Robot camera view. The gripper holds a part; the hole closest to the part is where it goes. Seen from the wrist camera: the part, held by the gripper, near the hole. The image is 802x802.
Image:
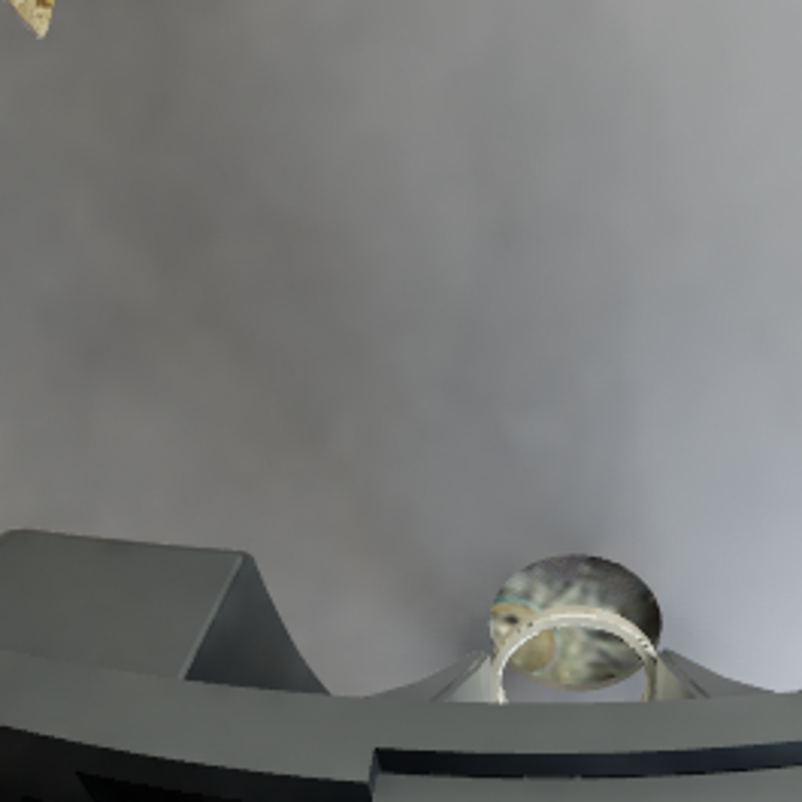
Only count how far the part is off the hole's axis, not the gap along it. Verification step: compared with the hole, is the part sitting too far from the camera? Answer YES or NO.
YES
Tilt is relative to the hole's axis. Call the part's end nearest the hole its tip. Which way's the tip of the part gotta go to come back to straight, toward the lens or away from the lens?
Toward
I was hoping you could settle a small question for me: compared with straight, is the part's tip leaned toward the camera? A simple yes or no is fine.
No
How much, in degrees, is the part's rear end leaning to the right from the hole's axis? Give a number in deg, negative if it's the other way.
2
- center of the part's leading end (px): x=573, y=678
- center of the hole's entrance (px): x=575, y=626
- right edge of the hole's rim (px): x=662, y=629
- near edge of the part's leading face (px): x=577, y=605
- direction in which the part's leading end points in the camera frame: [0.07, -0.07, 0.99]
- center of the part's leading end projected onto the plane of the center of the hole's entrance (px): x=574, y=661
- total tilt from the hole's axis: 6 deg
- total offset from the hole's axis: 8.0 mm
